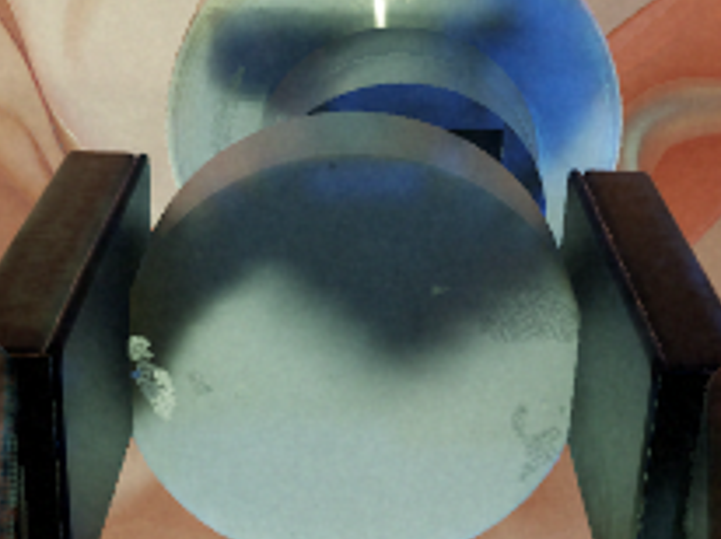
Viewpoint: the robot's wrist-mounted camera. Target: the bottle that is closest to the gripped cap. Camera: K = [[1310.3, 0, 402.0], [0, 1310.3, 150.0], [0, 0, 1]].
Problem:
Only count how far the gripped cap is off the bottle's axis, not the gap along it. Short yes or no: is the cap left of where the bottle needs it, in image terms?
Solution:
Yes

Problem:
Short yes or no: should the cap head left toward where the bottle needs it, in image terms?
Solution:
No

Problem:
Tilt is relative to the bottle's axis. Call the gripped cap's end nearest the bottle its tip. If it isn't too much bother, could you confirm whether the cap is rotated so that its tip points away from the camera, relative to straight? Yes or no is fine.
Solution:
Yes

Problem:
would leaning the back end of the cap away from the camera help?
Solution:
yes

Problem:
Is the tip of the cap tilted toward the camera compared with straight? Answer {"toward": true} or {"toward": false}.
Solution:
{"toward": false}
